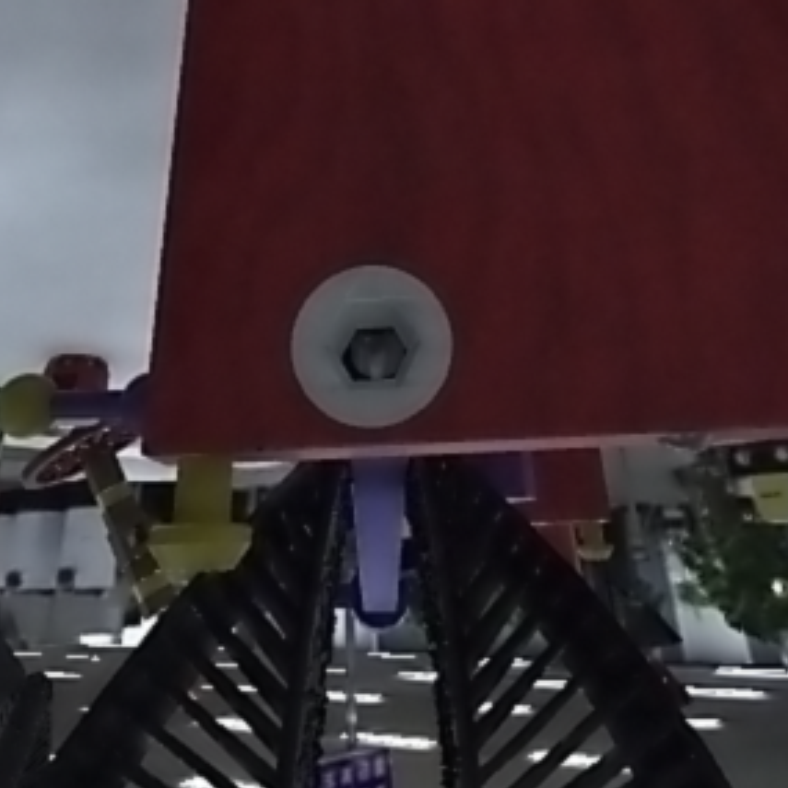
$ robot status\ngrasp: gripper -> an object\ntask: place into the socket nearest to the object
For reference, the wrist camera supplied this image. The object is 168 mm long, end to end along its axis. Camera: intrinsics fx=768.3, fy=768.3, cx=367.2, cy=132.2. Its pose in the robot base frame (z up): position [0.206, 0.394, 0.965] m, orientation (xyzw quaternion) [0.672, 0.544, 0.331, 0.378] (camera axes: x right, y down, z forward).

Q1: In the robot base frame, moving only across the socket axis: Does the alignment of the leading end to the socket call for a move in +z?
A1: Yes
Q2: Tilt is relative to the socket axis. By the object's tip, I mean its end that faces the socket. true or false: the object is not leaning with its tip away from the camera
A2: false
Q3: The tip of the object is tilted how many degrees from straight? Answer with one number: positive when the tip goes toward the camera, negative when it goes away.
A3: -10°
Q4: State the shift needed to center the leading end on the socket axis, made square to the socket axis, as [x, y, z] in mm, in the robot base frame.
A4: [0.0, -0.2, 4.7]
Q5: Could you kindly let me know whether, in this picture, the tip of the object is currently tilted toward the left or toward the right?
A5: The tip is tilted toward the right.
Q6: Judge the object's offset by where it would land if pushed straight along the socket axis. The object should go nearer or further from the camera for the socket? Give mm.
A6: Nearer, 4.6 mm.
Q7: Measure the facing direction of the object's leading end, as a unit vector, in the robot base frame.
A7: [-0.96, 0.18, -0.20]
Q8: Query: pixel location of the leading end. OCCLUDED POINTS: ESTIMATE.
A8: (377, 319)
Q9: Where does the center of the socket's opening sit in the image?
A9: (376, 361)
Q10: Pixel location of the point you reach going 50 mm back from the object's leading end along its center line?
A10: (378, 471)
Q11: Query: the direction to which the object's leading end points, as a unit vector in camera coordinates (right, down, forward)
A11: [-0.01, -0.66, -0.75]
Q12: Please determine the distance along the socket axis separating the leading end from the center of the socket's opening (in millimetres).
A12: 1.4 mm
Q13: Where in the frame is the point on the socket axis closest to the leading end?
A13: (377, 364)
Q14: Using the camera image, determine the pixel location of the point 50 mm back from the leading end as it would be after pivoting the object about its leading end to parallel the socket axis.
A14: (395, 407)
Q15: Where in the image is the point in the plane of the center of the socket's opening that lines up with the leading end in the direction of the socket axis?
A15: (376, 316)
